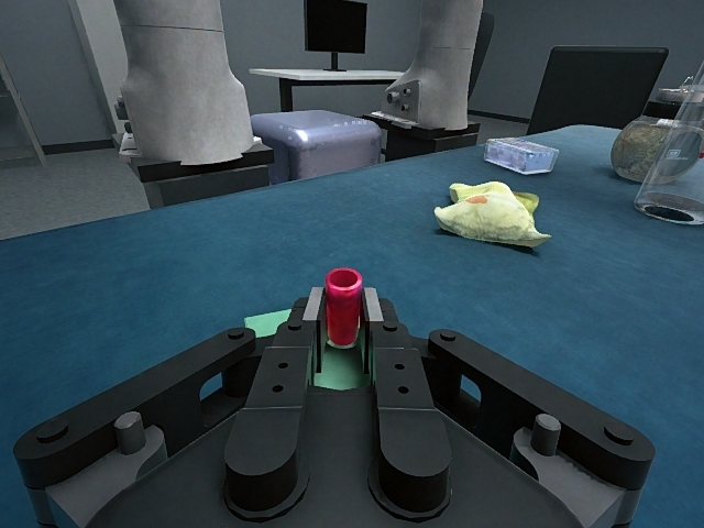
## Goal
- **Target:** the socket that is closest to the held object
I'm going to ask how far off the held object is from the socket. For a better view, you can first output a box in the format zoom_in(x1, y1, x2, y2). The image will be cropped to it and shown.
zoom_in(270, 240, 400, 370)
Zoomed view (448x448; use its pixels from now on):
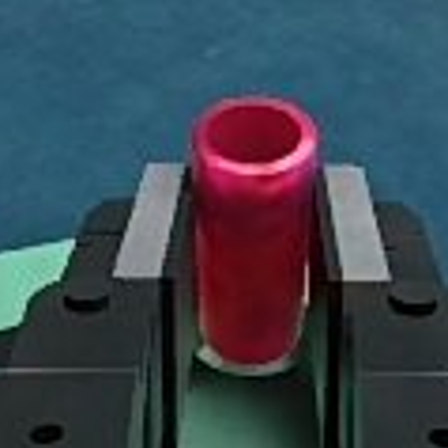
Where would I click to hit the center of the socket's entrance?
[250, 326]
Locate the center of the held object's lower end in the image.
[251, 330]
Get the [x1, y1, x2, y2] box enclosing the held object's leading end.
[201, 293, 301, 369]
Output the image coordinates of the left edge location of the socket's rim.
[184, 324]
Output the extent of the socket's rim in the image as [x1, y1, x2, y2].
[184, 282, 316, 375]
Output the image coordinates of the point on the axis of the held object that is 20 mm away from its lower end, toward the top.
[252, 225]
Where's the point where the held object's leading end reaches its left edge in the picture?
[201, 329]
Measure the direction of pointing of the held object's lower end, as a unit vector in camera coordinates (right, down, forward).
[-0.02, 0.82, 0.58]
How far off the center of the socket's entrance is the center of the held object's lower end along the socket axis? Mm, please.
2.0 mm
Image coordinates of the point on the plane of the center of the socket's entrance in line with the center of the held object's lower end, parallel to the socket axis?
[251, 340]
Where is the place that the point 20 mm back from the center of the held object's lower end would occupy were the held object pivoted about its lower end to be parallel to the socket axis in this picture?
[255, 219]
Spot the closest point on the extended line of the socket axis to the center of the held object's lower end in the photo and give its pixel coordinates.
[251, 316]
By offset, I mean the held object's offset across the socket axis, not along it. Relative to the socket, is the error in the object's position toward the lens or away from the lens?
Toward the lens
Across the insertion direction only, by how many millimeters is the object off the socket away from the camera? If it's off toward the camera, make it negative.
-2.8 mm
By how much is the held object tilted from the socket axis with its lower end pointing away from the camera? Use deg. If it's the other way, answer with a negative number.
4
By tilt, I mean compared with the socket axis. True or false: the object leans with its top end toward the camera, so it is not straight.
True
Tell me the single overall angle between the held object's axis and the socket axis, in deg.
4
